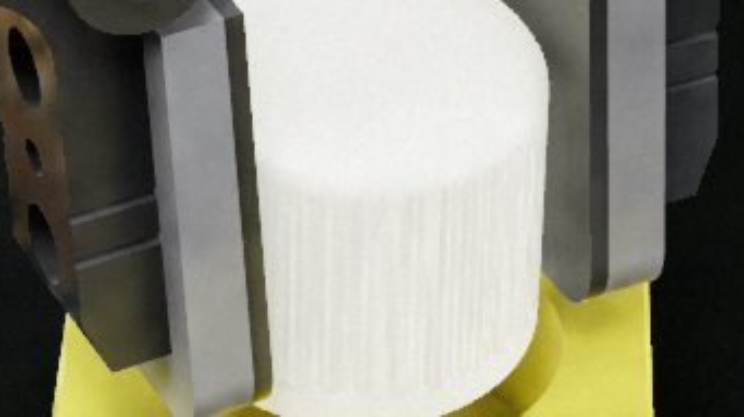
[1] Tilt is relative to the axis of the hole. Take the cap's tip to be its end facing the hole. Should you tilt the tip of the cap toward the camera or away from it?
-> toward
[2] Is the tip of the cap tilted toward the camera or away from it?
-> away
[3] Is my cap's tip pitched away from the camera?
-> Yes.
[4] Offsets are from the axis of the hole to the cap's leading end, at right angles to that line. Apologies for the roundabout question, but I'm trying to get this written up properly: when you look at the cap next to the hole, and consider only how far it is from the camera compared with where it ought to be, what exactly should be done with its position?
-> Move it closer to the camera
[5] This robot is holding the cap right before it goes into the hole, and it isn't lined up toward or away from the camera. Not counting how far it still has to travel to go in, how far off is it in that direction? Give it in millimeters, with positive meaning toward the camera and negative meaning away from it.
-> -2 mm
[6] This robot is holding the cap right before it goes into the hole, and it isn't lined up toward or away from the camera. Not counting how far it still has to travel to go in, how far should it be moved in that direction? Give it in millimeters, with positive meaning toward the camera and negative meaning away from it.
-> +2 mm
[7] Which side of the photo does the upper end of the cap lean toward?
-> The right.
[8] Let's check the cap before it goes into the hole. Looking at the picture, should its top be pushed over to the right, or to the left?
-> Left
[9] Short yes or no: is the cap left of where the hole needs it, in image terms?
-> Yes
